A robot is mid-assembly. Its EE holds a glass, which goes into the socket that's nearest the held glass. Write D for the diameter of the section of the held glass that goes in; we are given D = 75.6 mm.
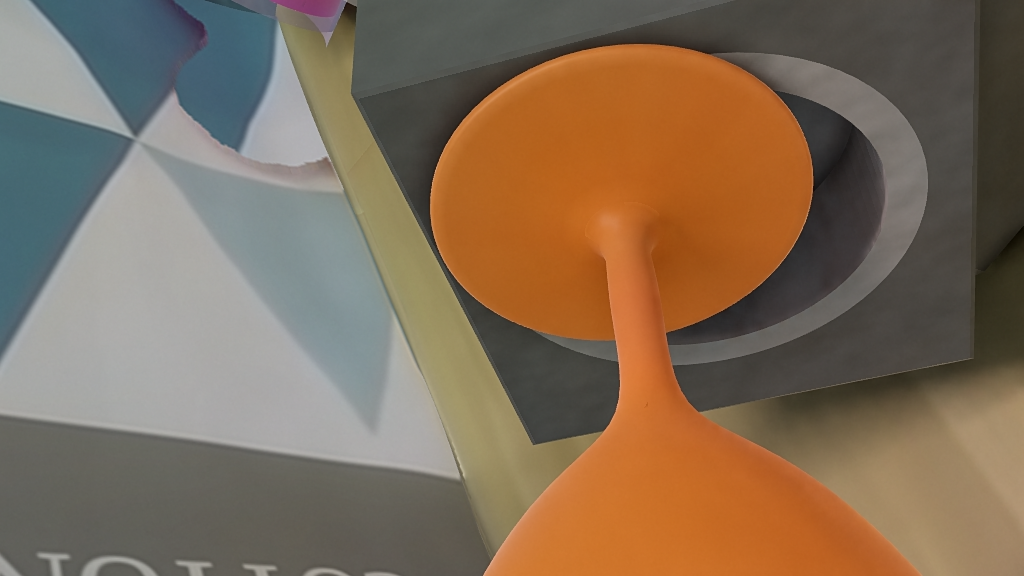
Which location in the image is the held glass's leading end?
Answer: [620, 204]

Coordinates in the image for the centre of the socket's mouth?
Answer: [699, 231]

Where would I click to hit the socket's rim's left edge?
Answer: [519, 263]

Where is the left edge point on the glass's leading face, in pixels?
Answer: [436, 239]

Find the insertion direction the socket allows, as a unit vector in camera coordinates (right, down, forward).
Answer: [-0.04, -0.76, 0.65]

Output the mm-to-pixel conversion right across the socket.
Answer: 4.8

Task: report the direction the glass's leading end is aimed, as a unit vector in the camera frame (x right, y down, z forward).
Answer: [-0.04, -0.70, 0.71]

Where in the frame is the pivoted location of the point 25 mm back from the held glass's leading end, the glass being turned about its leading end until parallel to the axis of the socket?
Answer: [634, 300]

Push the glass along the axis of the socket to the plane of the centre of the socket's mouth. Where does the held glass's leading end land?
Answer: [618, 192]

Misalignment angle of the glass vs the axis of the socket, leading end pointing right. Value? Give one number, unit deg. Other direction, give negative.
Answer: -1

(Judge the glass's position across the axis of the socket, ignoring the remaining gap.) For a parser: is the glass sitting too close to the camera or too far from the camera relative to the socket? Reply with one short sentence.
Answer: It is too close to the camera.

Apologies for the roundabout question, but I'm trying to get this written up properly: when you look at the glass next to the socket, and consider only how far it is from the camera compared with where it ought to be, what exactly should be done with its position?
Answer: Move it farther from the camera

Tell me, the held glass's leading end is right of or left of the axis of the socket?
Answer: Left

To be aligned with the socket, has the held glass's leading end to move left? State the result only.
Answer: No

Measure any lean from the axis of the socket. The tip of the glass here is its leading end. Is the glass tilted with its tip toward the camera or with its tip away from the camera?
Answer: It's tilted 5° with its tip away from the camera.

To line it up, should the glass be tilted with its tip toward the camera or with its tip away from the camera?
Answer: Tilt it 5° with its tip toward the camera.
